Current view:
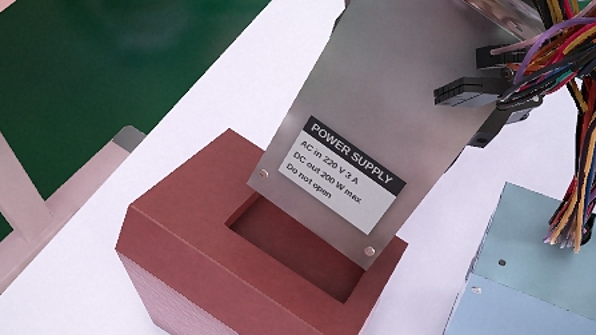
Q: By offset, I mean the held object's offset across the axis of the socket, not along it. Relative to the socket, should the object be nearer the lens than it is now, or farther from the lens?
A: Nearer

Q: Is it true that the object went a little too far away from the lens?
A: Yes

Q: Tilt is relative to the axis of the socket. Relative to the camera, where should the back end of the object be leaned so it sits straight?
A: Toward the camera

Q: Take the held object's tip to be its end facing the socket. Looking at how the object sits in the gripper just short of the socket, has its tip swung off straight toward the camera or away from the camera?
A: Its tip has swung 3° toward the camera.

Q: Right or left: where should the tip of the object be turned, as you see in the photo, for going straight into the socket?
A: right

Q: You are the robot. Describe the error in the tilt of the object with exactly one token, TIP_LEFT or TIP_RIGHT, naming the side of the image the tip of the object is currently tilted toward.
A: TIP_LEFT
